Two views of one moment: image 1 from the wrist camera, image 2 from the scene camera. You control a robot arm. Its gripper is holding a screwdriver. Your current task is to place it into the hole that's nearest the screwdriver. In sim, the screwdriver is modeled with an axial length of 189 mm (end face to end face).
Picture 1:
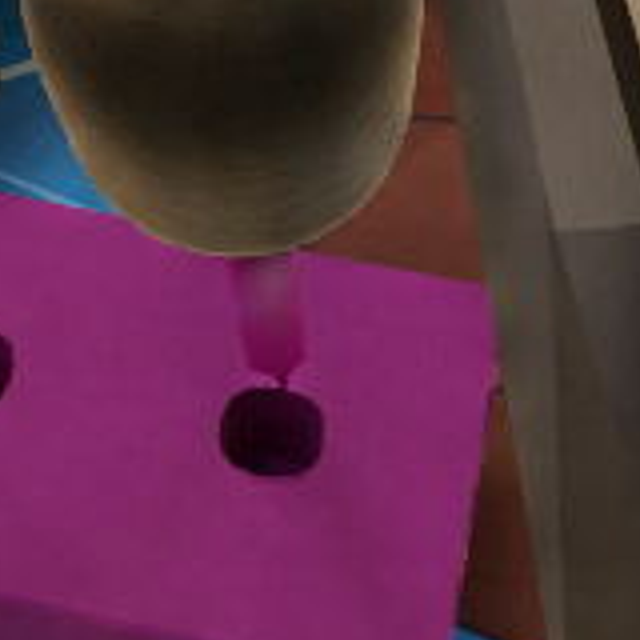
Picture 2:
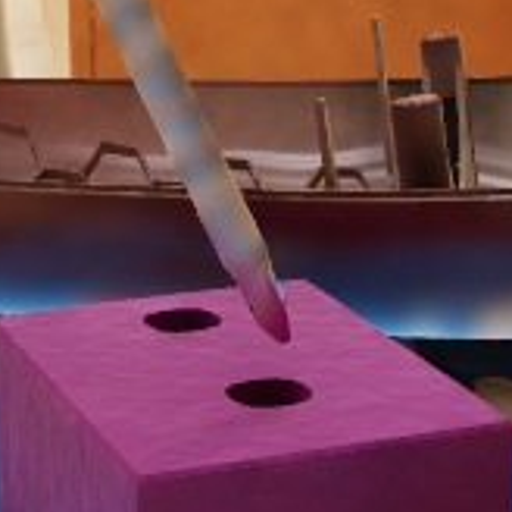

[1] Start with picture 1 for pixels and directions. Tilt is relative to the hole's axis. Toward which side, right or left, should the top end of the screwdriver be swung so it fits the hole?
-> right
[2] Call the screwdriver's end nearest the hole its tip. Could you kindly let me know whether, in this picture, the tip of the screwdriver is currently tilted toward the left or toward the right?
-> The tip is tilted toward the right.
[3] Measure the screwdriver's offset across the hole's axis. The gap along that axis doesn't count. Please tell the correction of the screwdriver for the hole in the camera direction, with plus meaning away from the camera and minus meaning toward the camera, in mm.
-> -2 mm
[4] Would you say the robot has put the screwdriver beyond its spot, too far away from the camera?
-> Yes
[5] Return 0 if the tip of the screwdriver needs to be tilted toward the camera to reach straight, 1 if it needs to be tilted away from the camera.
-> 0
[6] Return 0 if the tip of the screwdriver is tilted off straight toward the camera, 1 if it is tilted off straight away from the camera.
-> 1
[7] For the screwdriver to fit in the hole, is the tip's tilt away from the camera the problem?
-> Yes
